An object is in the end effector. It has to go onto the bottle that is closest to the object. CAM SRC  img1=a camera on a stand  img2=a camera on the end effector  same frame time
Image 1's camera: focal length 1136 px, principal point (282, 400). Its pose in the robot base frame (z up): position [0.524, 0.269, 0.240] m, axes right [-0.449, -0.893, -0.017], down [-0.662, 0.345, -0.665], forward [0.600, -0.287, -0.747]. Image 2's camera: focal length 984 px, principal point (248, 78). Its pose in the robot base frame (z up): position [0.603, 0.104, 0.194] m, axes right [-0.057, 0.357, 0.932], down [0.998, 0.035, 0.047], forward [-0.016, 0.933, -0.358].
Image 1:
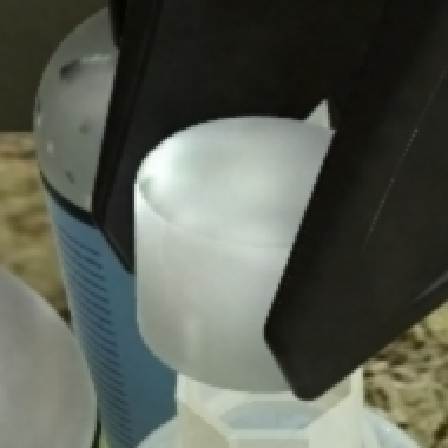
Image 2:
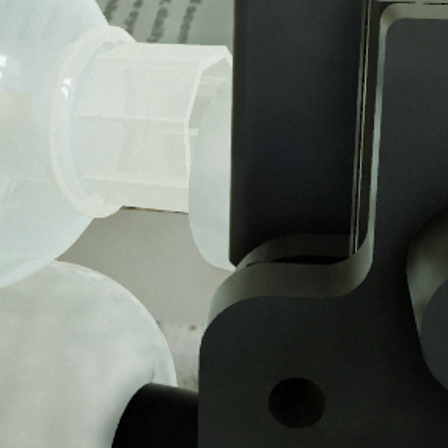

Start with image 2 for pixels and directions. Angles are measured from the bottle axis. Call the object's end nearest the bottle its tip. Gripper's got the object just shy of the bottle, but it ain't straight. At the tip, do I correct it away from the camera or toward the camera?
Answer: Toward

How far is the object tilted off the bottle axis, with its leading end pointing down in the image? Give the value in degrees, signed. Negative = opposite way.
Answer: -6

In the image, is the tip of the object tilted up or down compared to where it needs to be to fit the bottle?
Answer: up

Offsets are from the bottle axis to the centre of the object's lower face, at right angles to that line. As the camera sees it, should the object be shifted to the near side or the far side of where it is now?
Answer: the far side

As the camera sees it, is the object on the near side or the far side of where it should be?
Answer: the near side

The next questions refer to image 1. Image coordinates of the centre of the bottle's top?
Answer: (270, 368)

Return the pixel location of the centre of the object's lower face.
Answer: (260, 316)

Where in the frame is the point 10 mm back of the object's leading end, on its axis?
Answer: (263, 244)

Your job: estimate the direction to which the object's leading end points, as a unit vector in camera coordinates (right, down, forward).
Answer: [-0.05, 0.77, 0.64]

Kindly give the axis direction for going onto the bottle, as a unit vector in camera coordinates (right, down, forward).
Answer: [0.02, 0.66, 0.75]

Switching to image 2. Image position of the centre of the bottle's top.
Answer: (218, 129)

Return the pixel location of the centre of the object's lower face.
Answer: (243, 163)

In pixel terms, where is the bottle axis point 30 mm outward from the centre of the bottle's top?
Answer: (433, 144)

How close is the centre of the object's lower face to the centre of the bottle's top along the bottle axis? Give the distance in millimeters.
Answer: 4 mm

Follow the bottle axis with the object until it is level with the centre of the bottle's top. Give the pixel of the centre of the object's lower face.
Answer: (213, 160)

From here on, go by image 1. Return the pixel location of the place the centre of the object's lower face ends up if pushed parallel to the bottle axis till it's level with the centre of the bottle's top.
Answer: (261, 343)

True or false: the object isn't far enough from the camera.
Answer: False

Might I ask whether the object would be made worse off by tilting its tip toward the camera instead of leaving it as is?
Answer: Yes
